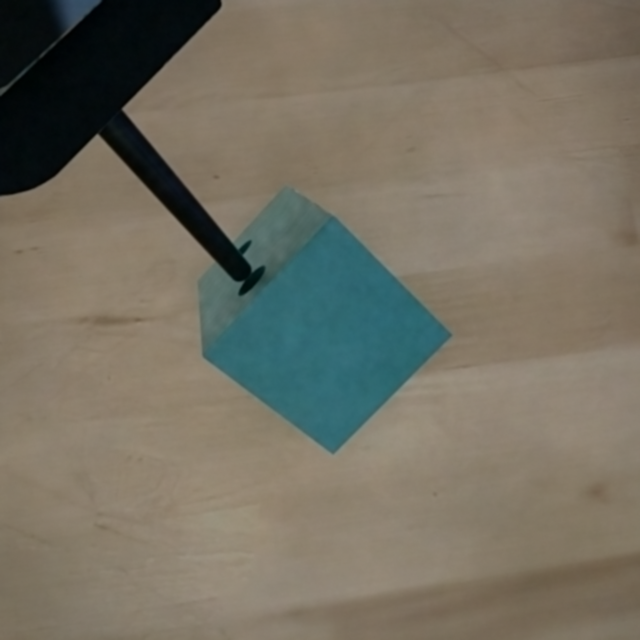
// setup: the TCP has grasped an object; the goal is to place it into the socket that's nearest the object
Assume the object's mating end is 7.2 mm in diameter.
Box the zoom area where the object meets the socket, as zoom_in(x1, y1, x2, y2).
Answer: zoom_in(130, 190, 270, 330)
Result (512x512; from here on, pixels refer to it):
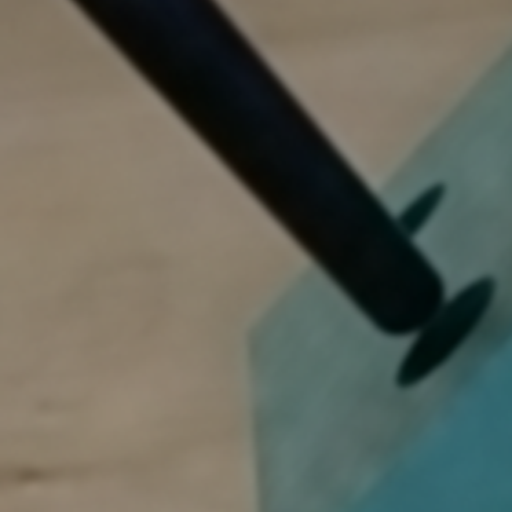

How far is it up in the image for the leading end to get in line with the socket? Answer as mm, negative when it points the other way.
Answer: 0

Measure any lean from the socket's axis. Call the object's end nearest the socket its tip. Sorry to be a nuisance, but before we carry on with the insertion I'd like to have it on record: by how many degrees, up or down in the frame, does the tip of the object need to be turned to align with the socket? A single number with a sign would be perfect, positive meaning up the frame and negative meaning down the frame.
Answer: +7°

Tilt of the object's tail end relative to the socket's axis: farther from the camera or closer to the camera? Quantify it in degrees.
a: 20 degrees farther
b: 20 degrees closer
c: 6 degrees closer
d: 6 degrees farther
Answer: b

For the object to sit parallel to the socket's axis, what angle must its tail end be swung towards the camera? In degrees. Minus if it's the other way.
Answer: -20
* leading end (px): (419, 313)
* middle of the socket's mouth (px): (445, 331)
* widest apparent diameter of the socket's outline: 147 px
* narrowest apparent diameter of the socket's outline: 39 px
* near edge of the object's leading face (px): (436, 330)
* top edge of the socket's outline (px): (493, 275)
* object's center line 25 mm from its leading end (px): (214, 80)
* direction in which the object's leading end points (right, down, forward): [0.46, 0.57, 0.68]
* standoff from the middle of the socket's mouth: 3 mm
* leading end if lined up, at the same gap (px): (420, 310)
